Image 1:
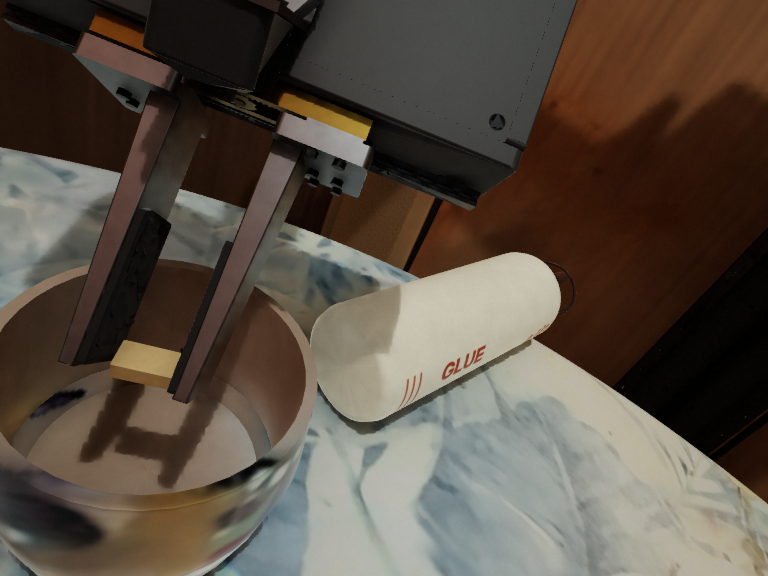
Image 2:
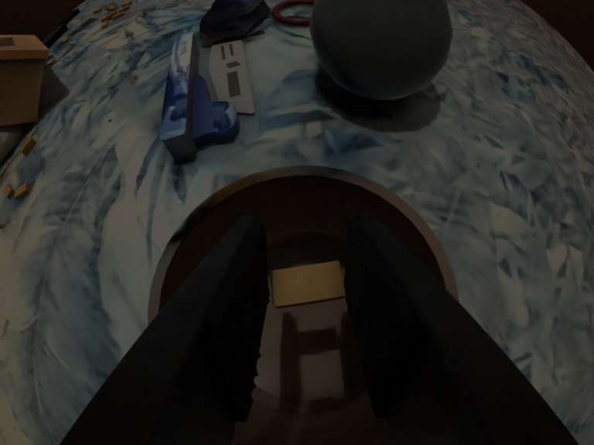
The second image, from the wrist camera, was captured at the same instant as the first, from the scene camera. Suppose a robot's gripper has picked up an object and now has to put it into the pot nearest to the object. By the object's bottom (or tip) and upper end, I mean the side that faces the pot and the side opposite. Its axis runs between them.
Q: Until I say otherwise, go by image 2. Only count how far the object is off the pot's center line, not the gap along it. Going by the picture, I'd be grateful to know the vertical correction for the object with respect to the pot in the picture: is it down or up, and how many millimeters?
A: Down, 7 mm
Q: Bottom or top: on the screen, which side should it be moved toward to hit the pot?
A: bottom
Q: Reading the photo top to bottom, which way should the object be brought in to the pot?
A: Toward the bottom
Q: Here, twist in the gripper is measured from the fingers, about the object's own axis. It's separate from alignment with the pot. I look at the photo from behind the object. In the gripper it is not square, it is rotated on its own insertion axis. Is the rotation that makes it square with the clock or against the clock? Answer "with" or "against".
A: with
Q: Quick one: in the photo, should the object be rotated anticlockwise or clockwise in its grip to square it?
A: It should be rotated clockwise in its grip.
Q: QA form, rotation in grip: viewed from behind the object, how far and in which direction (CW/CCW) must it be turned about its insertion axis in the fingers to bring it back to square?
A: 8° CW
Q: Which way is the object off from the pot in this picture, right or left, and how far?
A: Right, 1 mm
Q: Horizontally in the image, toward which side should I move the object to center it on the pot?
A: The left.
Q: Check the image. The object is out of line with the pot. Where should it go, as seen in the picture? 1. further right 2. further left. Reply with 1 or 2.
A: 2
